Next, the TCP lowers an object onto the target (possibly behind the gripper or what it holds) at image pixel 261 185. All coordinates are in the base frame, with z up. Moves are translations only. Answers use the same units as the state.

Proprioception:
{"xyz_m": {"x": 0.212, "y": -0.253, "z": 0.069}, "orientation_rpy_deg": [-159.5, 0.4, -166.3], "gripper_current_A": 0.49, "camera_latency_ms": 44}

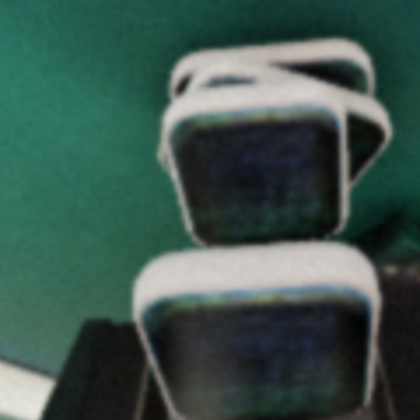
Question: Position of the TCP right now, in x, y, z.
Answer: {"x": 0.212, "y": -0.253, "z": 0.069}

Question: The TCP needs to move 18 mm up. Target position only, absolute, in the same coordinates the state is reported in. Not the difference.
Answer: {"x": 0.212, "y": -0.253, "z": 0.087}
